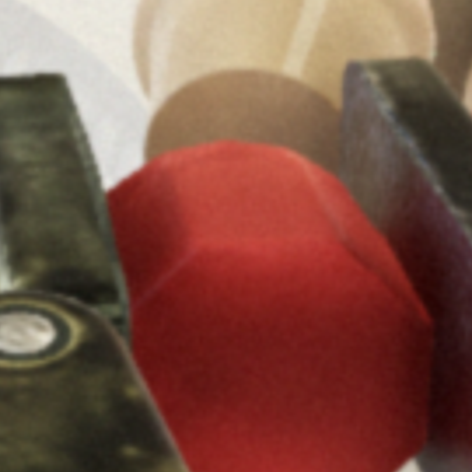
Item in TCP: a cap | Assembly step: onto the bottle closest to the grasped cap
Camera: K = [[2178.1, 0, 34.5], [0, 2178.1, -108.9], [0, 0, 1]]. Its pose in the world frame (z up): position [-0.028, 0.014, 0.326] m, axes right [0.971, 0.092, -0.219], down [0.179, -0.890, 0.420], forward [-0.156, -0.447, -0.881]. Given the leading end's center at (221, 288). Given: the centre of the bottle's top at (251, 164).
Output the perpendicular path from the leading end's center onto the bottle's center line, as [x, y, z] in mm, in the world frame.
[0.0, 0.5, 0.0]
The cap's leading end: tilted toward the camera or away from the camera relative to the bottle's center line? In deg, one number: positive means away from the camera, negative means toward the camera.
10
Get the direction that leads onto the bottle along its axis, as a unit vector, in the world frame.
[0.00, 0.00, -1.00]
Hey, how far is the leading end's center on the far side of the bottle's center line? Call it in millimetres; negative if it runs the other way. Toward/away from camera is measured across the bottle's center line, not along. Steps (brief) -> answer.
Leading end at (221, 288), bottle at (251, 164)
Gap along the axis ≈ 16.2 mm
Pushed straight on, it lands at (250, 170)
Its miss has a component of 5.8 px away from the camera
Scale that way ≈ 10.56 px/mm
Offset = 5.8 / 10.56 = 0.5 mm
So: 0.5
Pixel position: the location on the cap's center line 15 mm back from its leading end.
(264, 398)
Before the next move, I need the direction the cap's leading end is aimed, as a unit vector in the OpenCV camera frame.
[-0.11, -0.32, 0.94]
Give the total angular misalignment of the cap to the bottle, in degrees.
20°
